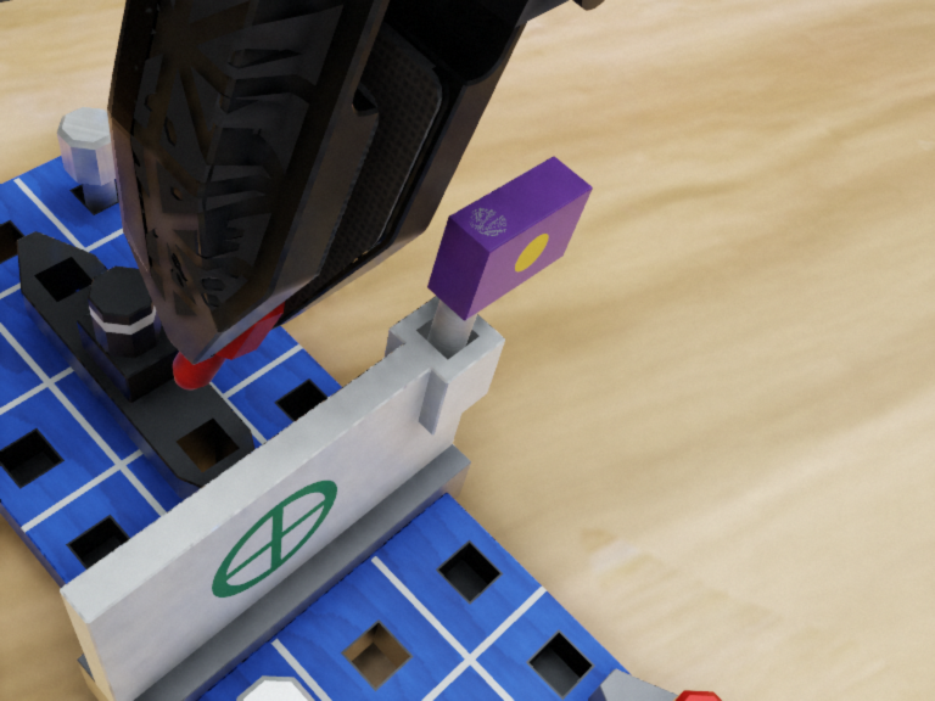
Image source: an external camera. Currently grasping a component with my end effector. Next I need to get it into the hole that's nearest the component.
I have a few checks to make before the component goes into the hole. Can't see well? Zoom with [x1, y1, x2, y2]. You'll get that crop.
[100, 330, 270, 500]
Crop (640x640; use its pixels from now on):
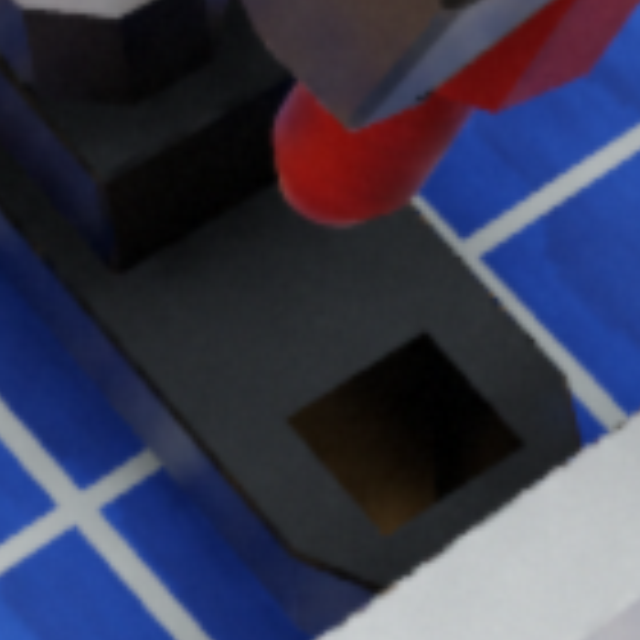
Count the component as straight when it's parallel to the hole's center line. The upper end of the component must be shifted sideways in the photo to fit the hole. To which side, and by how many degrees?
Left, 21°
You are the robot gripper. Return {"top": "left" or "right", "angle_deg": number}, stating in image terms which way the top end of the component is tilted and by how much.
{"top": "right", "angle_deg": 21}
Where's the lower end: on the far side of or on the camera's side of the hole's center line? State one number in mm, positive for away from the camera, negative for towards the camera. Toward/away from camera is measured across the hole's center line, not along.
0.6
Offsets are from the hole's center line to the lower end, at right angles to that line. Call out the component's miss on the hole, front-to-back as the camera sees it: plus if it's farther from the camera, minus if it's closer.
+0.6 mm
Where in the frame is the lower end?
[327, 184]
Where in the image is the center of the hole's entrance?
[405, 432]
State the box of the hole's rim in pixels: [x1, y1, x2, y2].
[283, 329, 526, 538]
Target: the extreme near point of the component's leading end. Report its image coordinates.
[330, 239]
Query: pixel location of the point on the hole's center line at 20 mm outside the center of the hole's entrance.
[388, 196]
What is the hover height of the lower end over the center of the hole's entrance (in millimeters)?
20.3
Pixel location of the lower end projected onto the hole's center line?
[388, 192]
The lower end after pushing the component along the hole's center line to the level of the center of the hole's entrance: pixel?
[349, 425]
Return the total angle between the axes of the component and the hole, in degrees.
21
